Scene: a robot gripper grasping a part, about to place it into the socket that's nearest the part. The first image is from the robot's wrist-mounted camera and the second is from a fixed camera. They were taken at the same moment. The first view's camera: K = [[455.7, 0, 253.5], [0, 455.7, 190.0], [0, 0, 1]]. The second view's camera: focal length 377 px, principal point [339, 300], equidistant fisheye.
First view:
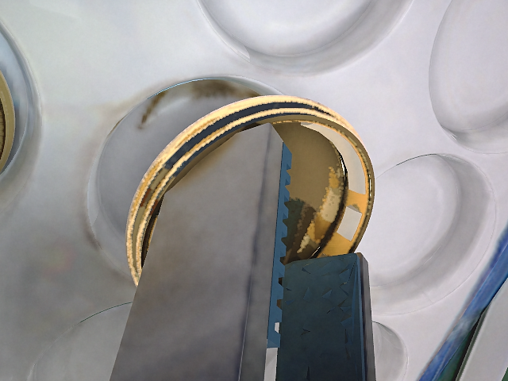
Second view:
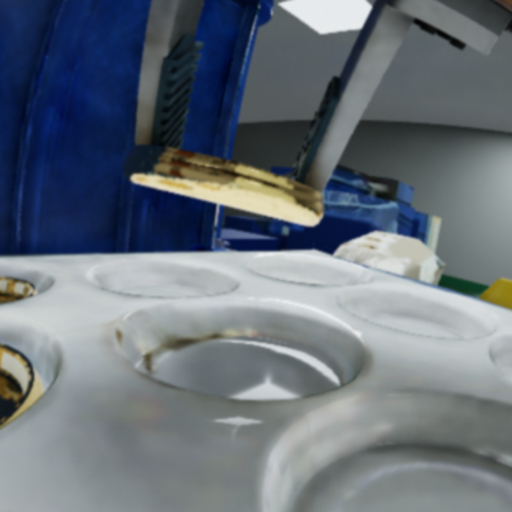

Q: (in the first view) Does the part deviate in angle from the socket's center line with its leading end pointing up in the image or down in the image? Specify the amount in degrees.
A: Up, 6 degrees
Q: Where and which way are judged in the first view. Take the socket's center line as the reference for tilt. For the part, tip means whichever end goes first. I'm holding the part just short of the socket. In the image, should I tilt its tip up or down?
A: Down
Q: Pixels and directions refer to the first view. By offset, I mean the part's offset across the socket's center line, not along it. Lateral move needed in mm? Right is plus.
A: 1 mm
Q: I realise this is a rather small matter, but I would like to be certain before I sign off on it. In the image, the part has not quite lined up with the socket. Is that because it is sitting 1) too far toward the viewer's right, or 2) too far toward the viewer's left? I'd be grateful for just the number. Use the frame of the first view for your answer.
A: 2
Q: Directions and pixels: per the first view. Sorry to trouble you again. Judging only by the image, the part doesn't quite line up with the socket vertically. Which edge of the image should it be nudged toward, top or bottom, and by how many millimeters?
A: Bottom, 14 mm
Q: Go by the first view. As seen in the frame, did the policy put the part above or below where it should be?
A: Above
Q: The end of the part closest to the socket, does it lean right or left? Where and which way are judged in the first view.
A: It leans left.
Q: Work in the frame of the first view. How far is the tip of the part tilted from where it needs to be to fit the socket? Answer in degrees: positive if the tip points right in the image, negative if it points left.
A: -5°
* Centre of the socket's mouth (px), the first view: [214, 194]
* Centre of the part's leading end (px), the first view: [250, 213]
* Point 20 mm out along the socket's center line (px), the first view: [232, 221]
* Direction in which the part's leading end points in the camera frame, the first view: [-0.44, -0.49, 0.75]
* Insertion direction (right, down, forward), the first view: [-0.35, -0.42, 0.83]
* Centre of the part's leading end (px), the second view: [219, 202]
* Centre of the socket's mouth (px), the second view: [243, 333]
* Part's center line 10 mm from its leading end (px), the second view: [227, 172]
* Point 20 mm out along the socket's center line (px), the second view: [249, 273]
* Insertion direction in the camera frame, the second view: [-0.16, 0.96, 0.23]
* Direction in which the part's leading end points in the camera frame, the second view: [-0.28, 0.94, 0.18]
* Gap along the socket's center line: 41 mm
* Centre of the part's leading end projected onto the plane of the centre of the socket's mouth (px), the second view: [207, 322]
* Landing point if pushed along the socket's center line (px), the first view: [208, 157]
